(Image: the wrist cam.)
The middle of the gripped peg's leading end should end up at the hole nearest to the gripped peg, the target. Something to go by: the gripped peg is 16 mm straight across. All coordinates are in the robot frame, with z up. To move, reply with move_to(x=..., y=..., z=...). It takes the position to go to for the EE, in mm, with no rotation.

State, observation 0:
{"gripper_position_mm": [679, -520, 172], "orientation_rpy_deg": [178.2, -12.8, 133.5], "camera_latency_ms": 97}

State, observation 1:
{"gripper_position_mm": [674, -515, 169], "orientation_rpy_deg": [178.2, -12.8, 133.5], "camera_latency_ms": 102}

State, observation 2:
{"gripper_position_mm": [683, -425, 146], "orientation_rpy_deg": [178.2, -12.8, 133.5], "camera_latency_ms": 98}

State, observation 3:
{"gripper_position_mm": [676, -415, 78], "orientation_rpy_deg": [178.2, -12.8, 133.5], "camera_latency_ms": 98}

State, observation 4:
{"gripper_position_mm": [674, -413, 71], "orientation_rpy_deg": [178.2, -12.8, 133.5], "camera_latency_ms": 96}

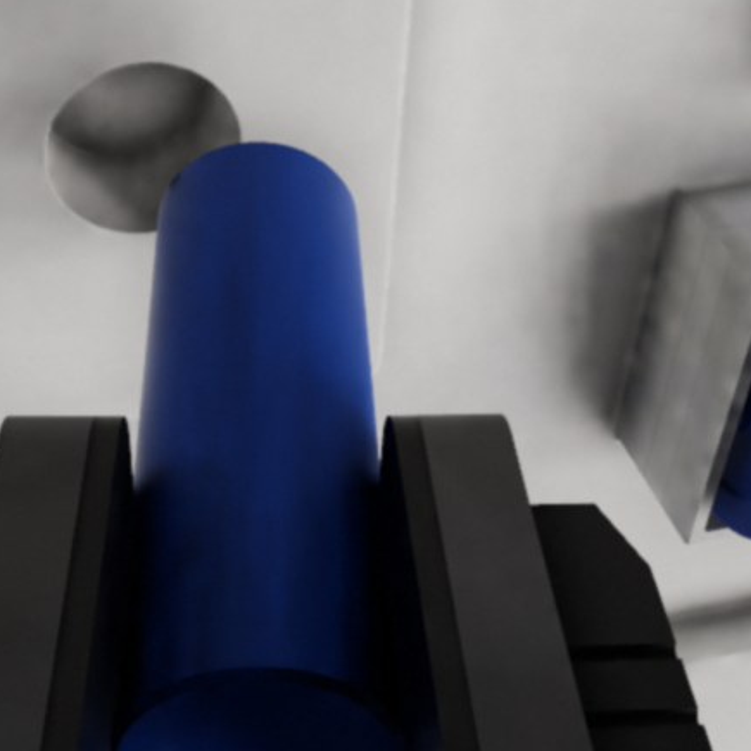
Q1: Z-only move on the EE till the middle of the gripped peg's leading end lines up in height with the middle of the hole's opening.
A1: move_to(x=674, y=-413, z=58)
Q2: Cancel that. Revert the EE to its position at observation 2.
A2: move_to(x=683, y=-425, z=146)
